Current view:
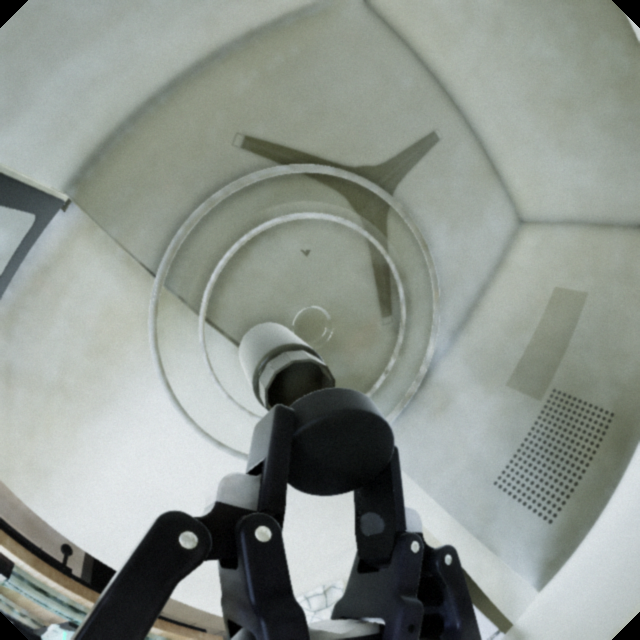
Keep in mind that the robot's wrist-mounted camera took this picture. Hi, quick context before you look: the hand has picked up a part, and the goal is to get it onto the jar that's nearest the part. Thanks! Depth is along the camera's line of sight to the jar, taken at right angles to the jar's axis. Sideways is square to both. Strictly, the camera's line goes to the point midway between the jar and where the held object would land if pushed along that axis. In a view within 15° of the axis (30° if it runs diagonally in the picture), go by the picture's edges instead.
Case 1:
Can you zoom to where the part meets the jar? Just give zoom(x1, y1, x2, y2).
zoom(220, 290, 430, 500)
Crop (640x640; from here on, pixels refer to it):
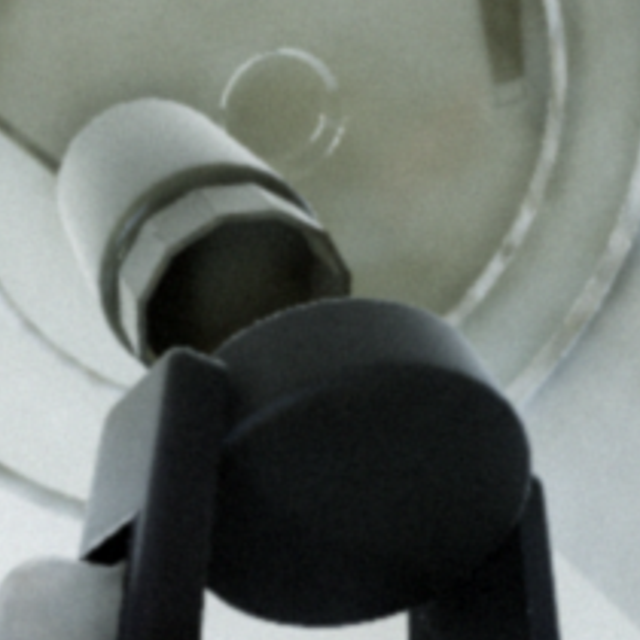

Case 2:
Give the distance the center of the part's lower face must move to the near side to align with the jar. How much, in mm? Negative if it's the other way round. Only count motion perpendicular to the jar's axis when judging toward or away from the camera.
1.1

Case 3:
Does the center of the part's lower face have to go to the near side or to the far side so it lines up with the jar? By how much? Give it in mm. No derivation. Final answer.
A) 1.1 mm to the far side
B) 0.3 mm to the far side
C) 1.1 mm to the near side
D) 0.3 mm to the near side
C

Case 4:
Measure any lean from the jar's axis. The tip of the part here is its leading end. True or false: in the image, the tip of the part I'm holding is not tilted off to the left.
True

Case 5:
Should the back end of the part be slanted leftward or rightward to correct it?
It should be slanted rightward.
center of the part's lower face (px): [331, 431]
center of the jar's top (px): [247, 317]
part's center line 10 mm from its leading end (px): [350, 481]
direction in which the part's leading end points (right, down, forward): [-0.20, -0.30, 0.93]
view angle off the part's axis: 41.4°
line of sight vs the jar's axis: 32.3°
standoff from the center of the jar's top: 33.0 mm
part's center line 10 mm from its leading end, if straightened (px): [364, 472]
